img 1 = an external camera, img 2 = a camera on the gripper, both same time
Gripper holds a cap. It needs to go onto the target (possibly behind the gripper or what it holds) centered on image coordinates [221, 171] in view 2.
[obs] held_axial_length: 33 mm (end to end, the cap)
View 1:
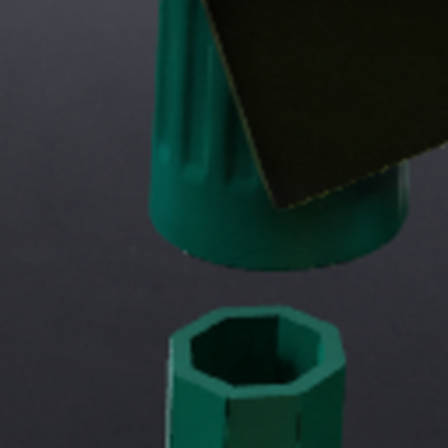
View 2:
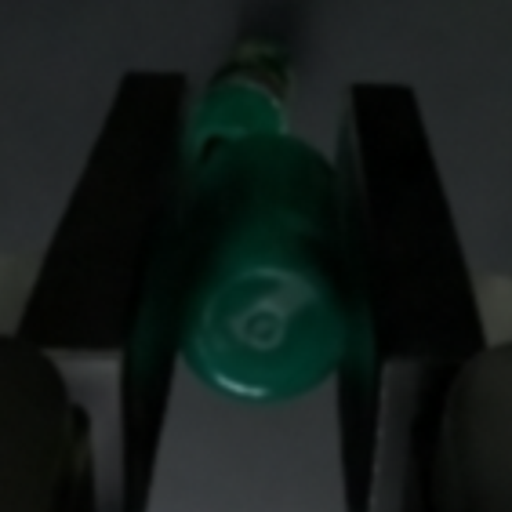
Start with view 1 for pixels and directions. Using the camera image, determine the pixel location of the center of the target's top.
[257, 349]
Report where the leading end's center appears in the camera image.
[281, 208]
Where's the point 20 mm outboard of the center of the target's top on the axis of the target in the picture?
[269, 88]
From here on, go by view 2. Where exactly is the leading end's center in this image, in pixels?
[268, 203]
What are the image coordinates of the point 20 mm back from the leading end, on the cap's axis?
[267, 265]
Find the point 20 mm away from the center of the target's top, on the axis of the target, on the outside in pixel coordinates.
[206, 212]
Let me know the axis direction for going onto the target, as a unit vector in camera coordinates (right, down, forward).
[-0.02, -0.11, 0.99]
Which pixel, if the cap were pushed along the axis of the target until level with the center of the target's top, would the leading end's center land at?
[271, 174]
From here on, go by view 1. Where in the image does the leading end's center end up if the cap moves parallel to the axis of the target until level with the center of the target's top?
[272, 400]
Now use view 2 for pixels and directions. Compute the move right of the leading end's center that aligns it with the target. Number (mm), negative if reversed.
-6.6
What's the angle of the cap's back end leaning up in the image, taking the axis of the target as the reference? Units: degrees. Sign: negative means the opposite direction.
-1
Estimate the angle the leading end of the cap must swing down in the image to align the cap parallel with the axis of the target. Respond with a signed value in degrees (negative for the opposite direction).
1
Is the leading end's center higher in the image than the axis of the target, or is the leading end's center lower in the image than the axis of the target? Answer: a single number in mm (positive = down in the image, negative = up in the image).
0.5
